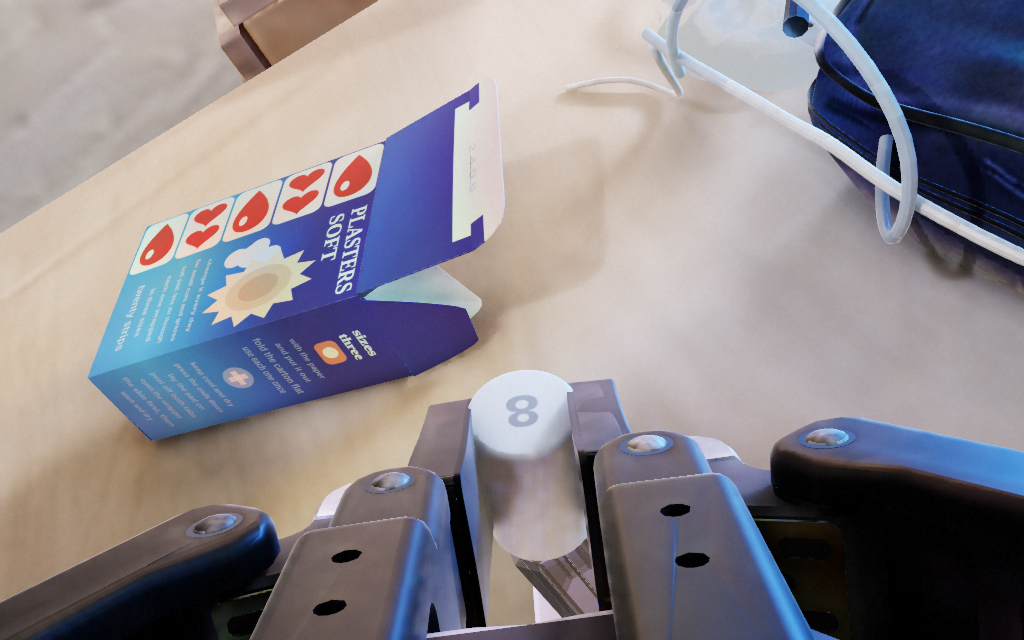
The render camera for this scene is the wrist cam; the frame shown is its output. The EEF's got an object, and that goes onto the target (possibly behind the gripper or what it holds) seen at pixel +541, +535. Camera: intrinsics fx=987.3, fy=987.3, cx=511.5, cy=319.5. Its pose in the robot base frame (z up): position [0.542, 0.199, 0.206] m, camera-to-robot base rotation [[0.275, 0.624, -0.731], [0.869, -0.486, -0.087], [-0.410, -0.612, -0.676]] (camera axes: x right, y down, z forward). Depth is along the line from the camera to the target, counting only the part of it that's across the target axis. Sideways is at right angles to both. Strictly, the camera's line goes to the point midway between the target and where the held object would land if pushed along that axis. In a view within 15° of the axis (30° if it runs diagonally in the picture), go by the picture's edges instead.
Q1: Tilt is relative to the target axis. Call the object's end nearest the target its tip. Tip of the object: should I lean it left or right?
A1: Right.
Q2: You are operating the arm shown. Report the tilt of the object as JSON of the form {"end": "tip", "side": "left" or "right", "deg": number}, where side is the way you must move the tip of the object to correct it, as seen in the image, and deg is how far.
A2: {"end": "tip", "side": "right", "deg": 16}
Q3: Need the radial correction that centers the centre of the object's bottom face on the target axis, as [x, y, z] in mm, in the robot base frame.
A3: [-0.5, -2.5, 0.0]
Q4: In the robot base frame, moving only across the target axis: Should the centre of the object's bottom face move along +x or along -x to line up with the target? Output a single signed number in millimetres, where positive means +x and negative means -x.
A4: -1
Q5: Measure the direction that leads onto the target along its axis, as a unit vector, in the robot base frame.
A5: [0.00, 0.00, -1.00]
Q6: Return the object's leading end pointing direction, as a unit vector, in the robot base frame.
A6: [-0.05, -0.29, -0.96]
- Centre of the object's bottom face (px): (541, 514)
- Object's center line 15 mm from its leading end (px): (531, 461)
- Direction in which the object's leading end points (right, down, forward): [0.13, 0.70, 0.71]
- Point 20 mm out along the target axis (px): (492, 477)
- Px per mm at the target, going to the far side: 4.7
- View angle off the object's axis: 34 degrees
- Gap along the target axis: 6 mm
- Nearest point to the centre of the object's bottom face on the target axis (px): (527, 519)
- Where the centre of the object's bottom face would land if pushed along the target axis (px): (555, 531)
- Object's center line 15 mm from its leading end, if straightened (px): (504, 468)
